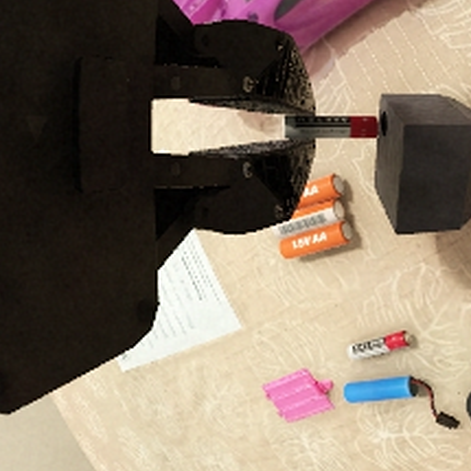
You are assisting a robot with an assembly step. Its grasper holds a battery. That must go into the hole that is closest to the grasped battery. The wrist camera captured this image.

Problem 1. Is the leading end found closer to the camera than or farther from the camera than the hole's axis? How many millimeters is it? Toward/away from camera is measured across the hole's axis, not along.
Unclear from this view: somewhere between 2.0 mm closer and 16.0 mm farther. A closer look or another angle would help.
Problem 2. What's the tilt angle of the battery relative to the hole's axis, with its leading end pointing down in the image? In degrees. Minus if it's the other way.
0
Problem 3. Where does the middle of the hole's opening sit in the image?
(384, 123)
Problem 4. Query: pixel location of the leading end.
(378, 127)
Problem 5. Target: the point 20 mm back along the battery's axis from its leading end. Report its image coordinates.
(336, 127)
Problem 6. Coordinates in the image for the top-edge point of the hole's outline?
(384, 110)
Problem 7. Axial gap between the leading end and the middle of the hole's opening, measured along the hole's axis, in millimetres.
1.6 mm
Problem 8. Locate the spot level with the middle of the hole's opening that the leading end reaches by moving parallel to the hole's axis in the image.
(381, 127)
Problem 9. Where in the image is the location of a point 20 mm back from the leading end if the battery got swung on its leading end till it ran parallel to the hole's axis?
(336, 127)
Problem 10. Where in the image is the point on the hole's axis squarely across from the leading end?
(380, 123)
